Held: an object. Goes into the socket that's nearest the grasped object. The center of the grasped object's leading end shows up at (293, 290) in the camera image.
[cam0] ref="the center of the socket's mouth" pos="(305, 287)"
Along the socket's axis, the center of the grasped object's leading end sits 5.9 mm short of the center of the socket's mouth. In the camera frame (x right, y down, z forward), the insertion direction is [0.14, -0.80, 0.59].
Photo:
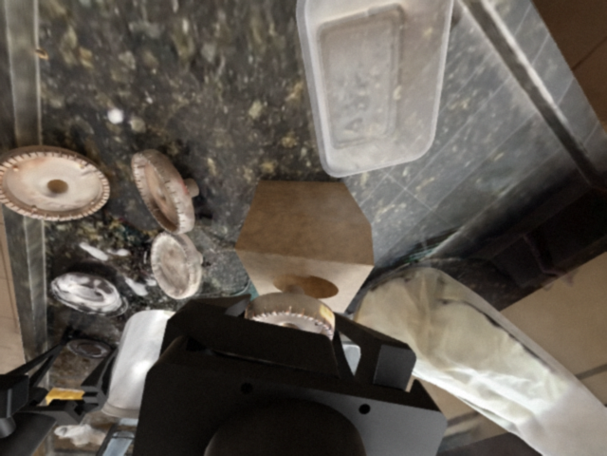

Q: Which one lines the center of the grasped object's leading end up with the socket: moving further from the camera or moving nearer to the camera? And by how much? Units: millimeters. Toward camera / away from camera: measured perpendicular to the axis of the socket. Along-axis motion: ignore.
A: Unclear from this view: somewhere between 3.0 mm nearer and 8.0 mm further. A closer look or another angle would help.

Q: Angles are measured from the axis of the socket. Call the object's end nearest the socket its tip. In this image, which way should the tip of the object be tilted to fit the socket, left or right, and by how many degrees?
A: Right, 3 degrees

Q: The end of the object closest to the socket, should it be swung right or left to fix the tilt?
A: It should be swung right.

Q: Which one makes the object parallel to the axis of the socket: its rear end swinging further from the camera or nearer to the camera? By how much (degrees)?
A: 15° further

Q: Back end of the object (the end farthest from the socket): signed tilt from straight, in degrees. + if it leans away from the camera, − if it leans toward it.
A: -15°

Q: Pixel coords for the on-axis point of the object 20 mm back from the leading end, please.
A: (290, 312)

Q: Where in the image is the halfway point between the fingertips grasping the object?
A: (290, 310)

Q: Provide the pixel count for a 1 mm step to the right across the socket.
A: 1.1

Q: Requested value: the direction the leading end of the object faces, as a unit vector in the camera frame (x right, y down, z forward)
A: [0.07, -0.63, 0.77]

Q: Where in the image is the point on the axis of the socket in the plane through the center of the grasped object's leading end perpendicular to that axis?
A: (304, 294)

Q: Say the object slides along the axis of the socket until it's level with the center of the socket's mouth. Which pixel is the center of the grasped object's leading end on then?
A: (294, 284)
